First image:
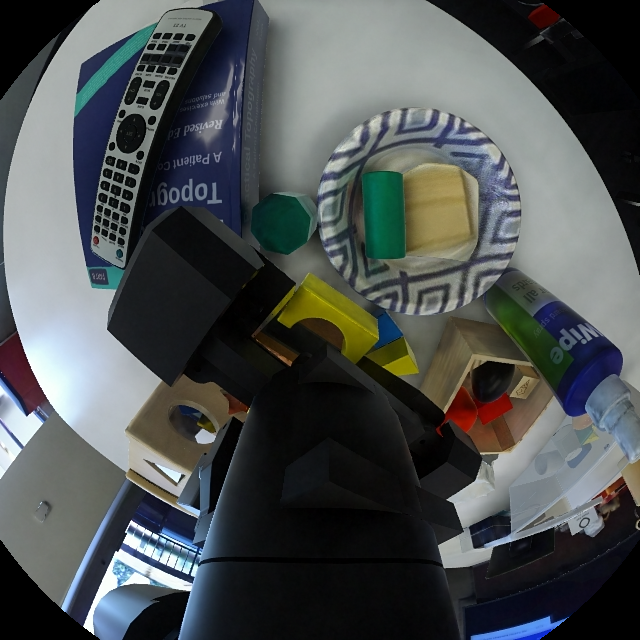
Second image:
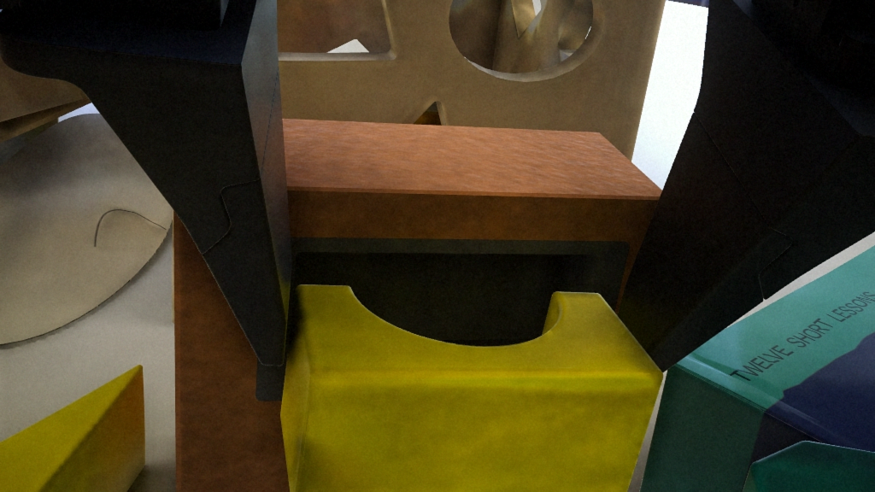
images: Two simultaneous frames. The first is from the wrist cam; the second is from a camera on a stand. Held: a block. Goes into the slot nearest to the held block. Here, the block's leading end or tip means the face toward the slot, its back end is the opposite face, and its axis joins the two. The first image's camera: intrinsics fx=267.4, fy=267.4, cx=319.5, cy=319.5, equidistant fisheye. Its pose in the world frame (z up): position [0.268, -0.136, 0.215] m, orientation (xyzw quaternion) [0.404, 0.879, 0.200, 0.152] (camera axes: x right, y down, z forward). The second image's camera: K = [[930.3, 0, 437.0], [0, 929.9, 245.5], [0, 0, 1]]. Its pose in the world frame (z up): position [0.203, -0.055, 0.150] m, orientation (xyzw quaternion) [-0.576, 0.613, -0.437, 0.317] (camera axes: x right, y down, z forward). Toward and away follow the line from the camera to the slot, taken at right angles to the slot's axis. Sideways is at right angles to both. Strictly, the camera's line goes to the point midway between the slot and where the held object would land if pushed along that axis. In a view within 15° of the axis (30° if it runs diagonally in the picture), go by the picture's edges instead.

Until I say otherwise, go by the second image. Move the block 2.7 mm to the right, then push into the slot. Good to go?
Not yet. Twist the block 3 degrees anticlockwise, as seen from its back end. Then make that move, and slide it straight in.
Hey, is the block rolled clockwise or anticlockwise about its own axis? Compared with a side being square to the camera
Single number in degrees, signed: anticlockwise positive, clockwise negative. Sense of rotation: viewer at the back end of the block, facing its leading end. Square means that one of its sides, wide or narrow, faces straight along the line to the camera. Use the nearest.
-29
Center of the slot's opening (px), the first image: (307, 343)
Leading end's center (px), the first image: (318, 334)
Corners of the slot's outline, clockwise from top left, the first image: (276, 309), (342, 352), (340, 378), (264, 330)
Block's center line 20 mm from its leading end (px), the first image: (334, 314)
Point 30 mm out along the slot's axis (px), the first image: (332, 313)
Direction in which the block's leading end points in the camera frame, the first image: [-0.55, 0.70, 0.45]
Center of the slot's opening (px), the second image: (444, 321)
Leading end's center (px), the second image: (441, 352)
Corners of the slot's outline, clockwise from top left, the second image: (294, 251), (599, 254), (573, 381), (287, 387)
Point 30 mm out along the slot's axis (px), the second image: (479, 406)
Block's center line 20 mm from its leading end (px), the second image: (467, 411)
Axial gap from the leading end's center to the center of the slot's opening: 10.0 mm
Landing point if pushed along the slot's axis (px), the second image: (431, 326)
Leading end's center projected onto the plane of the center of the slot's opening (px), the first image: (310, 344)
